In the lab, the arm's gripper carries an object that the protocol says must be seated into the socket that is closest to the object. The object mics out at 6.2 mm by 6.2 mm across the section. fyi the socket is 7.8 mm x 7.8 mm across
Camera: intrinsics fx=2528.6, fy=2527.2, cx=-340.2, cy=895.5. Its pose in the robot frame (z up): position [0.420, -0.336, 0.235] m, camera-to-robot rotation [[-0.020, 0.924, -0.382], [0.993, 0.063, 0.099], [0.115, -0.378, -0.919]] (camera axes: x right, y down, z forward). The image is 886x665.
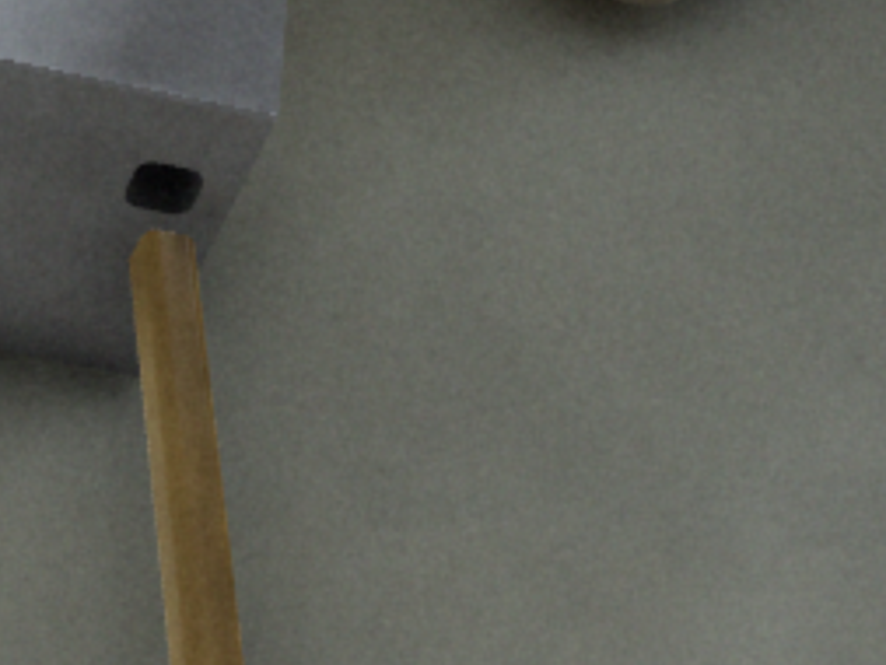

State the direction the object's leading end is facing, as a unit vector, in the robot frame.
[-0.99, 0.00, -0.11]
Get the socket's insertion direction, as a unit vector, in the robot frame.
[-0.99, 0.13, 0.00]
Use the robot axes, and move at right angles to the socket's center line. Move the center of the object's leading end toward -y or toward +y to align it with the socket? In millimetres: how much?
0.2 mm -y
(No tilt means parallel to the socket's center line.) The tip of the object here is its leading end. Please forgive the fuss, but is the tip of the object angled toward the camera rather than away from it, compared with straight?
No
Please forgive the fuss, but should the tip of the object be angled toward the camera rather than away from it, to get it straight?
Yes
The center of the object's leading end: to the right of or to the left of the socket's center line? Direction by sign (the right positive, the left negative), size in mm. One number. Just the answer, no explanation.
0.3
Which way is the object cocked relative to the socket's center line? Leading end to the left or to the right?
Left
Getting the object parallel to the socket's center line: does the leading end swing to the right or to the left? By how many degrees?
9° right
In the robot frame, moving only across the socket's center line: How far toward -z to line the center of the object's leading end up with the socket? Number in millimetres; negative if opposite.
0.6
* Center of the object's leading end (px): (160, 247)
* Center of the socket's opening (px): (163, 188)
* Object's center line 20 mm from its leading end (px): (176, 389)
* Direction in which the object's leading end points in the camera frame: [0.01, -0.88, 0.48]
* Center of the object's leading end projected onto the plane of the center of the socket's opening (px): (166, 185)
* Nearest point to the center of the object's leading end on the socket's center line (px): (157, 250)
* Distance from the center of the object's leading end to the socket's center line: 0.6 mm
